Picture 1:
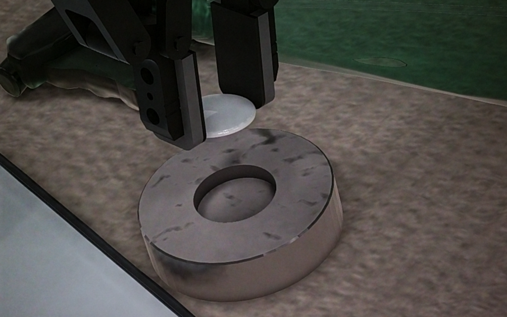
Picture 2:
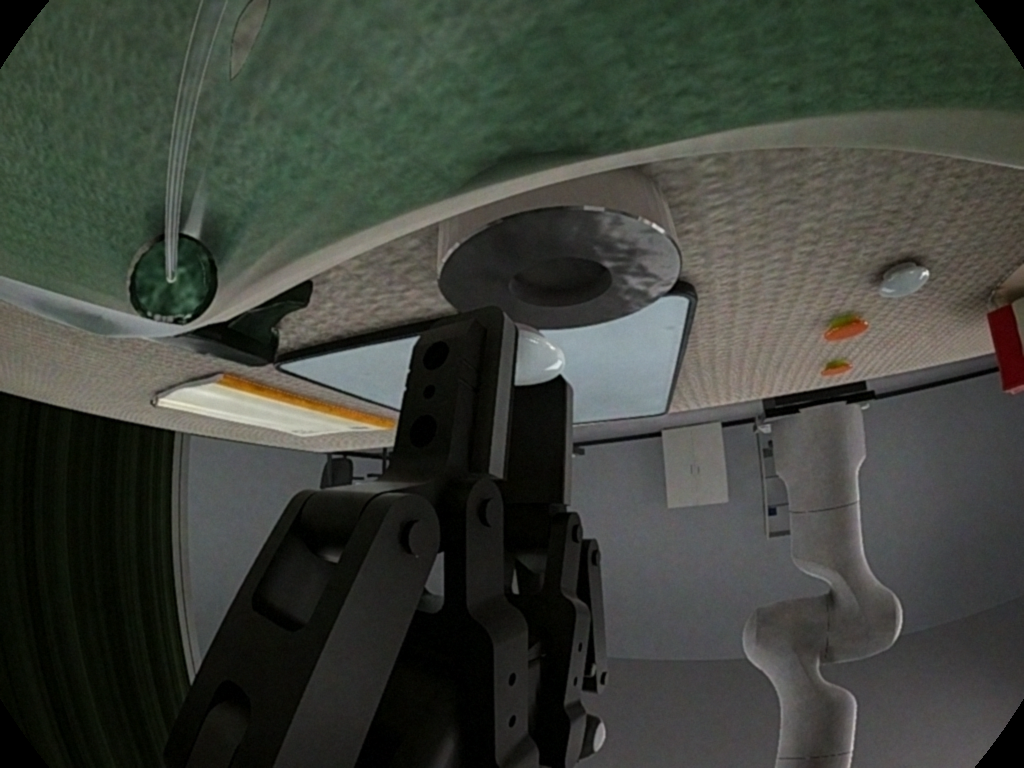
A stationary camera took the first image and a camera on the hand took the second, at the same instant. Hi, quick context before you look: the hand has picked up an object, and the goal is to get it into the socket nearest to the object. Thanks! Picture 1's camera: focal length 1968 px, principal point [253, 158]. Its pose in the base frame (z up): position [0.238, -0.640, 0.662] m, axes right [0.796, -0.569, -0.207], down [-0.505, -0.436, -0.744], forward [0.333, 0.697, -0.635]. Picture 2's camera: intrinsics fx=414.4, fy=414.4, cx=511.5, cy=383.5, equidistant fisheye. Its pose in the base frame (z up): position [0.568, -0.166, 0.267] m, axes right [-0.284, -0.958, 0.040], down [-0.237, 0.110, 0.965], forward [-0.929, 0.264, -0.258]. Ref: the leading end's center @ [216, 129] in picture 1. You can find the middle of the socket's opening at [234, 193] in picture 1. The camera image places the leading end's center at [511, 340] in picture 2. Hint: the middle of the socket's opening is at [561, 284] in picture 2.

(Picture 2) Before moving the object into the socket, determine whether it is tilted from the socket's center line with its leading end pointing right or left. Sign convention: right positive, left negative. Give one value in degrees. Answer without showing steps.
+8

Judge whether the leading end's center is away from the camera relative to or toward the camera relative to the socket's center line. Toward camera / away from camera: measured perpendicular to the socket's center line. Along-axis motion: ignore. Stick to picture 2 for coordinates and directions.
toward

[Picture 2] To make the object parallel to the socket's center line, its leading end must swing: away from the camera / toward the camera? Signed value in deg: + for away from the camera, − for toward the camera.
-9

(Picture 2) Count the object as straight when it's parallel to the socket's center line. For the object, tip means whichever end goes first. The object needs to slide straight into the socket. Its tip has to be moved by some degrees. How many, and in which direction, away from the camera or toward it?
9 degrees, toward the camera.
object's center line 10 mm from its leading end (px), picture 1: [212, 104]
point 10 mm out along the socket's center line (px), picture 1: [228, 172]
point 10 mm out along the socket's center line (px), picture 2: [564, 315]
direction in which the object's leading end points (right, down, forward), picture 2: [0.12, -0.91, 0.39]
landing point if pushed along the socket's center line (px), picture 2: [508, 282]
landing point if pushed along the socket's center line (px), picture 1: [227, 166]
